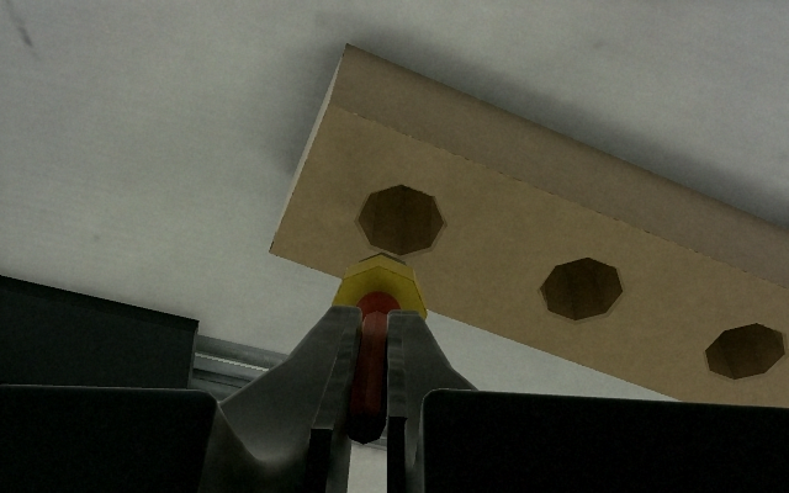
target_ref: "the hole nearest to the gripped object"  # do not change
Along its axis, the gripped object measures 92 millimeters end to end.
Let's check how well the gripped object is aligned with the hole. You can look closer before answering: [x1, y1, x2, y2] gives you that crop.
[110, 30, 570, 490]
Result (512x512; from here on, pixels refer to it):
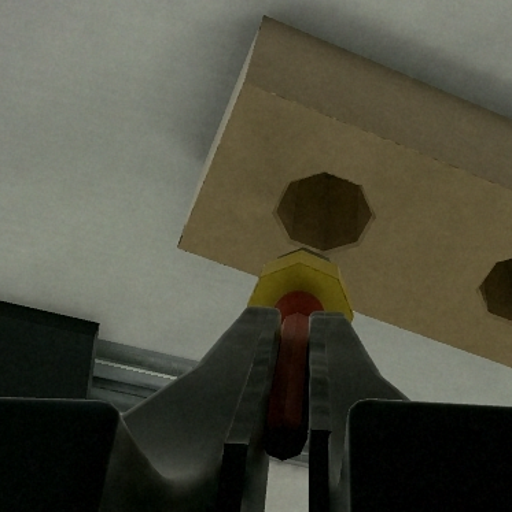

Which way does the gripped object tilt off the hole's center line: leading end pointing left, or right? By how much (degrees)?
0°

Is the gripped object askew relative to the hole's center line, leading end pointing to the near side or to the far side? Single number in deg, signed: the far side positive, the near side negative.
+26

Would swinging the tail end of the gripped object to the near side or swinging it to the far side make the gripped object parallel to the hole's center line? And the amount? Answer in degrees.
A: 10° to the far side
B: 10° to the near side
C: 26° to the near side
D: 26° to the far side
D
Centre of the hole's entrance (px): [323, 215]
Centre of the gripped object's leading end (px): [302, 282]
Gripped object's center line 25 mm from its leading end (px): [299, 309]
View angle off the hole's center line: 35°
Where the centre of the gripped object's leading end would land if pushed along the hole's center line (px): [310, 214]
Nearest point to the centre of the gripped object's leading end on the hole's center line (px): [317, 283]
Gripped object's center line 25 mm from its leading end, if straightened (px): [294, 354]
